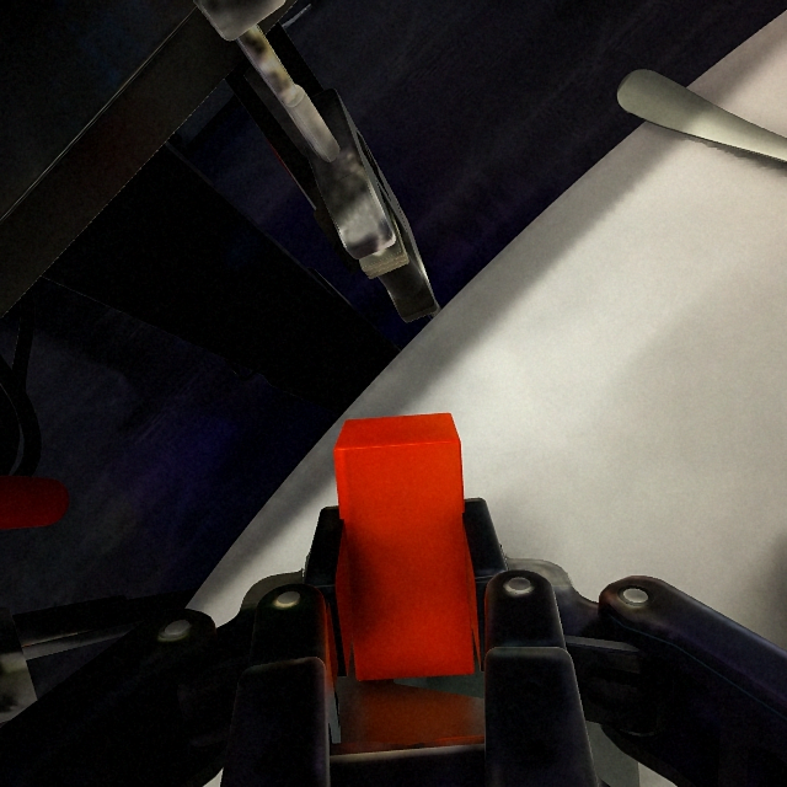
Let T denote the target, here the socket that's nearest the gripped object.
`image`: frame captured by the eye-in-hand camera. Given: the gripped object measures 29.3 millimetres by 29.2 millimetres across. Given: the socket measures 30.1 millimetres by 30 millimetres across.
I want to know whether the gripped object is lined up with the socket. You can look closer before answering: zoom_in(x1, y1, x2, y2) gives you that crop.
zoom_in(220, 380, 610, 770)
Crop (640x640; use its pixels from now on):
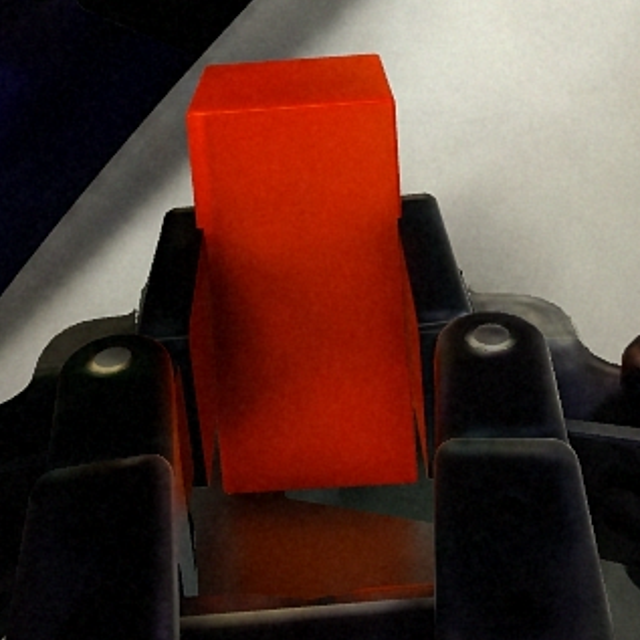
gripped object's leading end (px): (319, 433)
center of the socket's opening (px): (400, 447)
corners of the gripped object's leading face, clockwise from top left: (235, 389), (399, 379), (418, 485), (223, 496)
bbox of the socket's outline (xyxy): [283, 380, 504, 531]
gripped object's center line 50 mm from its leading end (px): (296, 138)
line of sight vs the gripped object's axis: 57°
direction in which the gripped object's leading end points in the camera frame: [0.08, 0.98, 0.19]
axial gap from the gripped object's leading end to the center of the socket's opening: 1.7 mm
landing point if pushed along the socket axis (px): (319, 441)
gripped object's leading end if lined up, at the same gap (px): (399, 438)
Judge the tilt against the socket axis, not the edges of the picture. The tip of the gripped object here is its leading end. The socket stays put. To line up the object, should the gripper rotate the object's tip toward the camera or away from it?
Rotate the tip 4° away from the camera.
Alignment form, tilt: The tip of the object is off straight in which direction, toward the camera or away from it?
The tip is off straight by 4° toward the camera.
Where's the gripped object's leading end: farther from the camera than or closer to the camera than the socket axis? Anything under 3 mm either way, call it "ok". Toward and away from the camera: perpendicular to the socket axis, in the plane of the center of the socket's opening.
ok
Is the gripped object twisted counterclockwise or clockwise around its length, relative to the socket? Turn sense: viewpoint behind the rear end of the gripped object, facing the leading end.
counterclockwise
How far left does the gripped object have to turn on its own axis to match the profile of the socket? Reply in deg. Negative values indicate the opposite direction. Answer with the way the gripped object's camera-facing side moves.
+17
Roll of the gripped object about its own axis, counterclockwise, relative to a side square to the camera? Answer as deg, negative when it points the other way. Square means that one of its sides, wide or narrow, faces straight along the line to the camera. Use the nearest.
-2
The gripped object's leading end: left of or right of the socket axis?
left
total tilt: 4°
